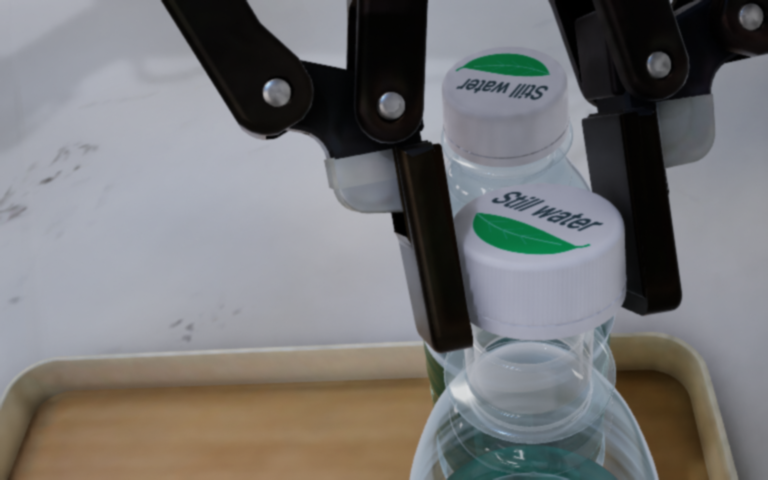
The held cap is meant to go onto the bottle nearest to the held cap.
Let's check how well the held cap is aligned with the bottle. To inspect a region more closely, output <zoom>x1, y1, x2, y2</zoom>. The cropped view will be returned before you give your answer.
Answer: <zoom>410, 170, 710, 470</zoom>
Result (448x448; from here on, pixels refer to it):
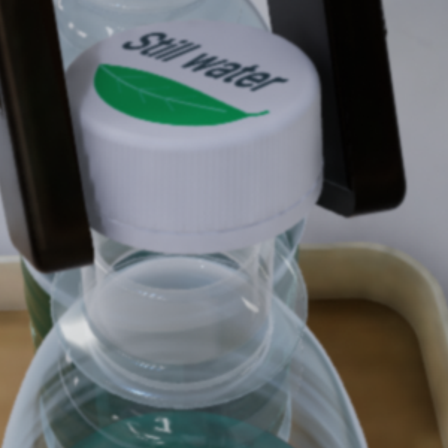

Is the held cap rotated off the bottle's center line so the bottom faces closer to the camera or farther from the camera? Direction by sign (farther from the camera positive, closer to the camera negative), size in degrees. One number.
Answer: -14
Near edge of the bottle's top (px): (176, 300)
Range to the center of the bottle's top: 18.1 cm
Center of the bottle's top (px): (175, 221)

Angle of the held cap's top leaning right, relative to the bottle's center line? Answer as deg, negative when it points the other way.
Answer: -1
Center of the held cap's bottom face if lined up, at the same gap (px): (174, 198)

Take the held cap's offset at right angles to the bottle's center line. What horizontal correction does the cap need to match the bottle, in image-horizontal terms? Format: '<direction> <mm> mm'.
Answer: left 2.2 mm
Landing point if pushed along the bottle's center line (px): (191, 202)
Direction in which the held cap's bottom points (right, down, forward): [0.11, 0.86, 0.50]

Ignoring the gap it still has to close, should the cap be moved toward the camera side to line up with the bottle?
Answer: Yes
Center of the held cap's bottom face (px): (190, 179)
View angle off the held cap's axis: 56 deg
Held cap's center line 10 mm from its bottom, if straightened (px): (190, 124)
